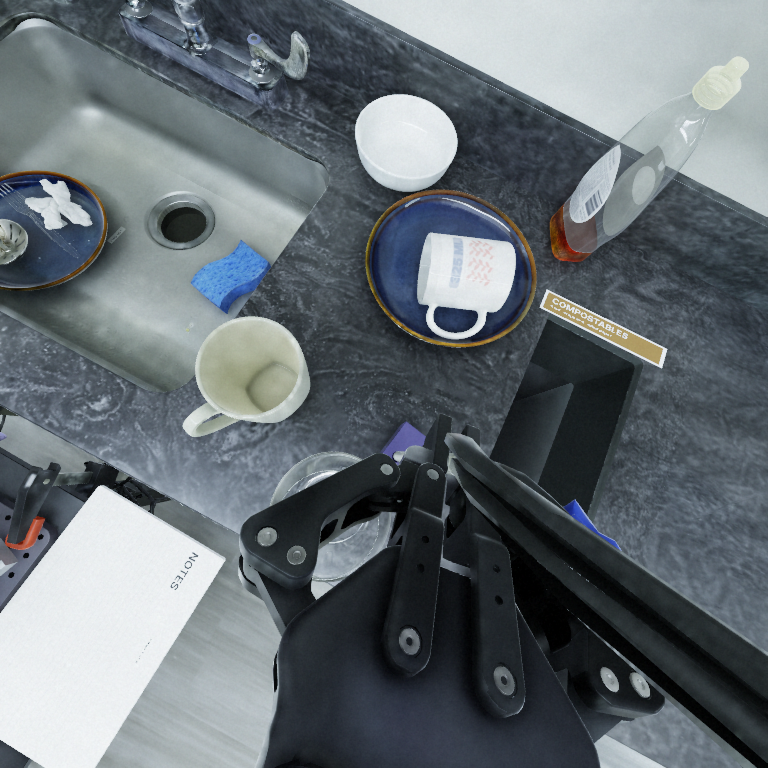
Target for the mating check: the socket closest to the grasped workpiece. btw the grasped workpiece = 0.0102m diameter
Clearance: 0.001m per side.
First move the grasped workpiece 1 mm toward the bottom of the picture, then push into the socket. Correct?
Yes. It's already straight, so go ahead.
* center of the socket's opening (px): (397, 456)
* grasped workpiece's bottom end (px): (398, 456)
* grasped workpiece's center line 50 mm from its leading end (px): (405, 457)
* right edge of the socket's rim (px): (403, 456)
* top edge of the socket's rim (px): (397, 451)
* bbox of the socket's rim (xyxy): [392, 451, 403, 462]
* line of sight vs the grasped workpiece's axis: 7.2°
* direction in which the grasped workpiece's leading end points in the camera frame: [-0.08, 0.20, 0.98]
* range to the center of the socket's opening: 35.7 cm
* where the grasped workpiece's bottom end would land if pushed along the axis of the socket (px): (397, 456)
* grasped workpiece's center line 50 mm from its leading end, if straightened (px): (406, 456)
